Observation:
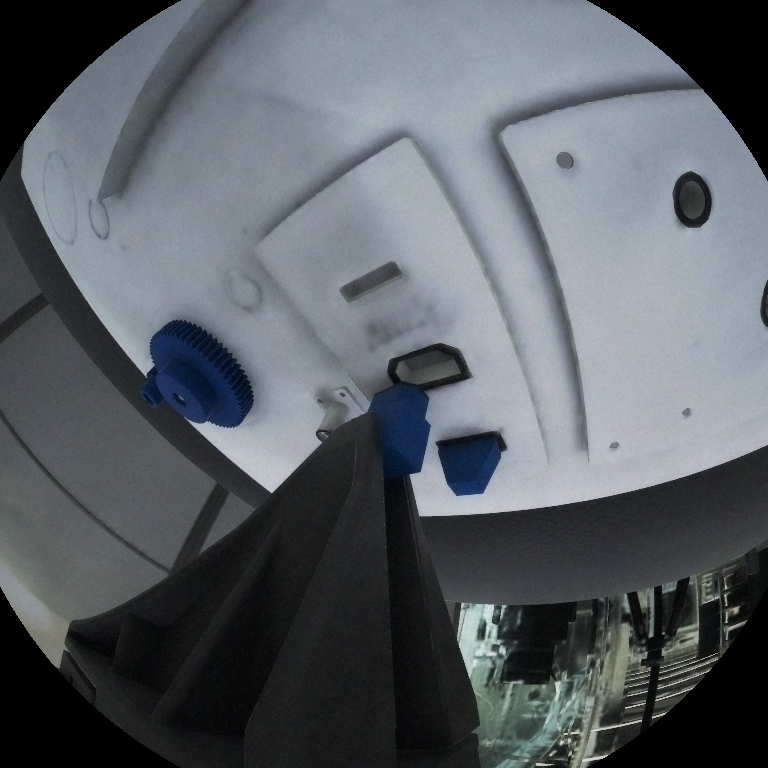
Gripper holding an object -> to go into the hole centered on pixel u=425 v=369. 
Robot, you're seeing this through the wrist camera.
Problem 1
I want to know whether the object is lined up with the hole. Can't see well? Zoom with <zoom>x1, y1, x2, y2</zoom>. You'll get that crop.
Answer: <zoom>310, 300, 510, 500</zoom>
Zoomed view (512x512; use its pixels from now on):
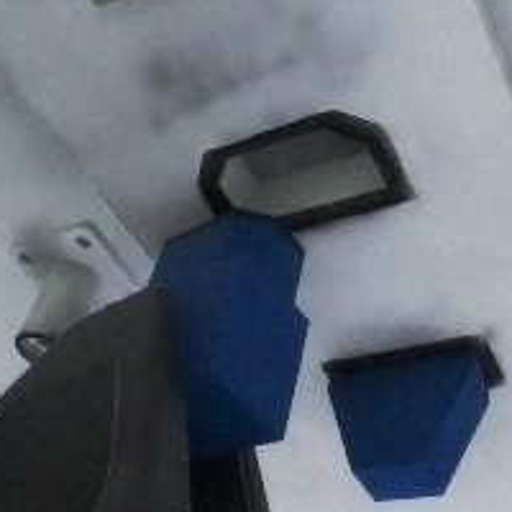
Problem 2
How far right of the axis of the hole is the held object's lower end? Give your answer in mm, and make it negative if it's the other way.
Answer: -5.4
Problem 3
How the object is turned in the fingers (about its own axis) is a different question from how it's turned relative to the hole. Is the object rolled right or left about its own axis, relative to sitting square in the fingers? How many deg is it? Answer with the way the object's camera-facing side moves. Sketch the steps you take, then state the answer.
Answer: Across its leading end, its midline runs from (200, 224) to (247, 273)
Square in the fingers, that would run from (206, 222) to (241, 275)
So it's rolled about 10° left
=> left, 10°
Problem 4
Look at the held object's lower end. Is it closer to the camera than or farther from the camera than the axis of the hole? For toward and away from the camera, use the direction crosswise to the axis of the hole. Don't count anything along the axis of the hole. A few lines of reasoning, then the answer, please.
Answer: Leading end at (224, 249), hole at (294, 178)
Gap along the axis ≈ 2.4 mm
Pushed straight in, it lands at (229, 235)
Its miss has a component of 73.1 px farther from the camera
Scale that way ≈ 6.3 px/mm
Offset = 73.1 / 6.3 = 11.6 mm
=> farther
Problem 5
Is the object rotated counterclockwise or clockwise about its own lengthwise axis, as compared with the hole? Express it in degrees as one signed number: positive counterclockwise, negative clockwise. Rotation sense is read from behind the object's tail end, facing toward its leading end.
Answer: 8
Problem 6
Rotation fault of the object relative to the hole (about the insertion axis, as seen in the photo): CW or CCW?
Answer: CCW
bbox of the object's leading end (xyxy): [164, 210, 301, 292]
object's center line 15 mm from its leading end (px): (191, 348)
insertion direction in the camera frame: [0.26, -0.67, 0.70]
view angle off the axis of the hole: 41°
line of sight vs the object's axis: 47°
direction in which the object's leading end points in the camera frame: [0.26, -0.67, 0.70]
